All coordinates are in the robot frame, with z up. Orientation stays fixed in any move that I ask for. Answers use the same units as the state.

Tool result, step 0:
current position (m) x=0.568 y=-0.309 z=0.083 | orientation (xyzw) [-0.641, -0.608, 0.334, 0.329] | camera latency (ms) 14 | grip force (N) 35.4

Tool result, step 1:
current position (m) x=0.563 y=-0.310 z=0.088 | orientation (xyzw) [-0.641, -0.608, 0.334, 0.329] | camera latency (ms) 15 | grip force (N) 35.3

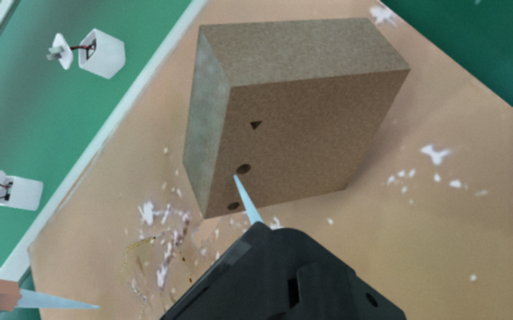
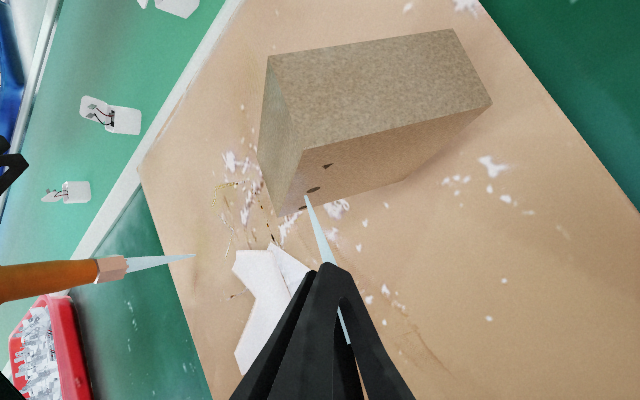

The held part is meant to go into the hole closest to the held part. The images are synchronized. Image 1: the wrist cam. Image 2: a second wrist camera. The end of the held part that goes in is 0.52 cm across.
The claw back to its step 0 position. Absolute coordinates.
x=0.568 y=-0.309 z=0.083
